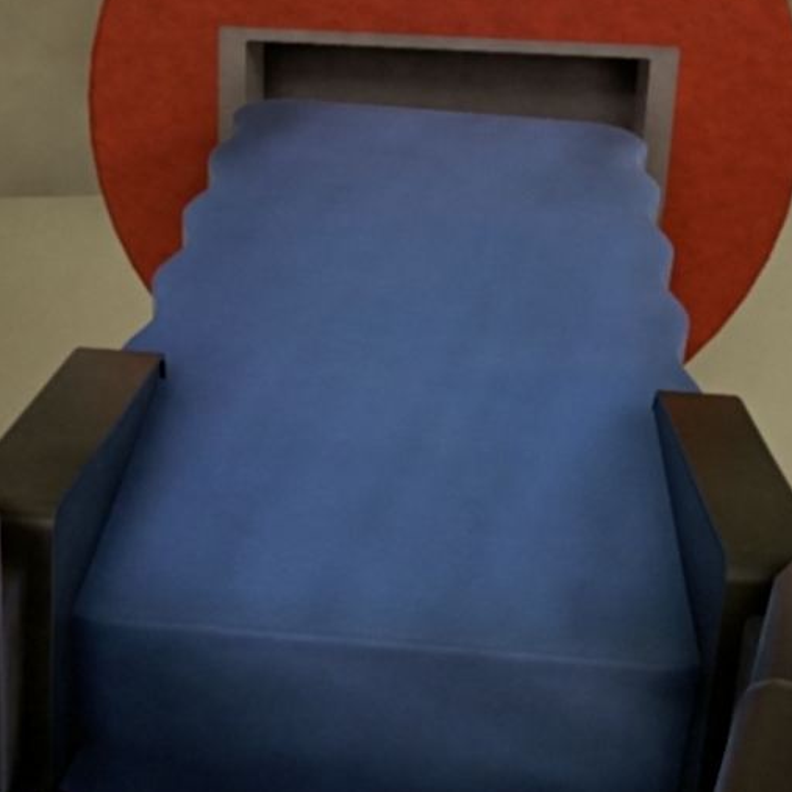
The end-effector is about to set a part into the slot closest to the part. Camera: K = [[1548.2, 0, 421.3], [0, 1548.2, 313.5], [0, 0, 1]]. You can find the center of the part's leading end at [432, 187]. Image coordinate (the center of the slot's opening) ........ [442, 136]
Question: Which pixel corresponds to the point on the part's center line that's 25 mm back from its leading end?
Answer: [423, 269]
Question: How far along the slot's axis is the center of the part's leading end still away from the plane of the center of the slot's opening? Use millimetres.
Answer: 9.0 mm
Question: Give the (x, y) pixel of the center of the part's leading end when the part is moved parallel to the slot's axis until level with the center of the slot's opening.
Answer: [436, 165]
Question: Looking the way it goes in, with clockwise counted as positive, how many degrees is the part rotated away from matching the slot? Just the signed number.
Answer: +2
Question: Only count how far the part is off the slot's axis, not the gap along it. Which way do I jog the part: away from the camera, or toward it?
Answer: toward
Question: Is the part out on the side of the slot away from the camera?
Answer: Yes
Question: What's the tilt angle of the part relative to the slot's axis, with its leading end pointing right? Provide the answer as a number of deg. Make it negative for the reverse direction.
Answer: -1
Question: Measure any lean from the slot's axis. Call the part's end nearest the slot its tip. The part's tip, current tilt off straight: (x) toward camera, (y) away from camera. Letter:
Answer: x
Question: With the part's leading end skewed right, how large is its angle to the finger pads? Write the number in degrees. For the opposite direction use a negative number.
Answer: 1
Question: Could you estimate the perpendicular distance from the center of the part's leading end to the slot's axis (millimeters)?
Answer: 4.2
